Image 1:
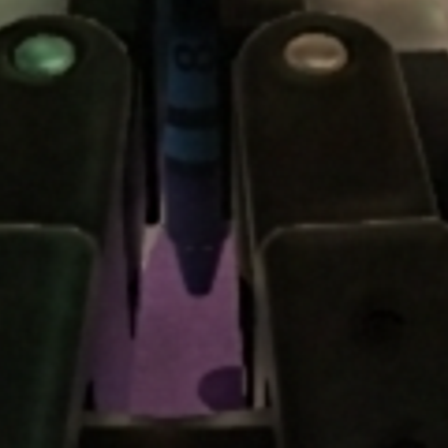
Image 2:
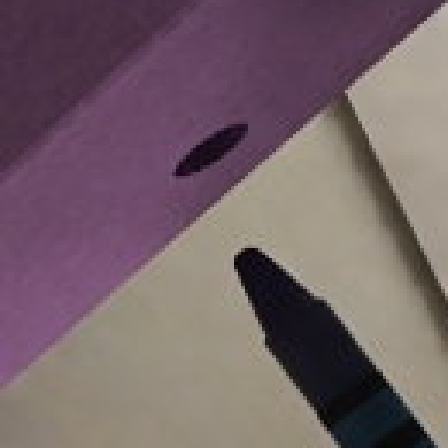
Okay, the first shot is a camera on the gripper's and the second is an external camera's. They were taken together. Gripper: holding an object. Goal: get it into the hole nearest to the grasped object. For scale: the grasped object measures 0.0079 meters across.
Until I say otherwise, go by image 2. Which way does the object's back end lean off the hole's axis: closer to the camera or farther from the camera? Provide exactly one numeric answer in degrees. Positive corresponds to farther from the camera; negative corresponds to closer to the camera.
5

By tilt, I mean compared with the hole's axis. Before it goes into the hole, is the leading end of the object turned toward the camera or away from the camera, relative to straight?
toward

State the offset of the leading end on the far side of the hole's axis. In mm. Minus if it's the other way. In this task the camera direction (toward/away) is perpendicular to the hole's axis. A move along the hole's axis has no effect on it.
8.4

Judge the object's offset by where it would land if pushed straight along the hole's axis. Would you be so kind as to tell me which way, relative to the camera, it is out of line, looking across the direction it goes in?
Away from the camera

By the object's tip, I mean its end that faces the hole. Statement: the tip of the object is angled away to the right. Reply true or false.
false

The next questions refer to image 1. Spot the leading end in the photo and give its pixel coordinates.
(199, 294)

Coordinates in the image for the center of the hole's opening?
(236, 391)

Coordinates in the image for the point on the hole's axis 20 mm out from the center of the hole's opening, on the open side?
(253, 253)

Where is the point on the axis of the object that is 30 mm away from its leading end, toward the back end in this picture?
(195, 66)

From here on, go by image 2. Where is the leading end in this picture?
(241, 250)

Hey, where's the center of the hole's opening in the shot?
(211, 150)

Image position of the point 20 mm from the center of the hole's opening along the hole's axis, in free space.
(322, 309)

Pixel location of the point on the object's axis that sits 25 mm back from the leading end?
(387, 445)

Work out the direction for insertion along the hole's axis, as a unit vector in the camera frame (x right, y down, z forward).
[-0.56, -0.79, 0.25]

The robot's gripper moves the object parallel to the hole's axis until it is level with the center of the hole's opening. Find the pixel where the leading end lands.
(196, 186)

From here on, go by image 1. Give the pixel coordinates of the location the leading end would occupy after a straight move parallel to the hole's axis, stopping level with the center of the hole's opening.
(193, 348)
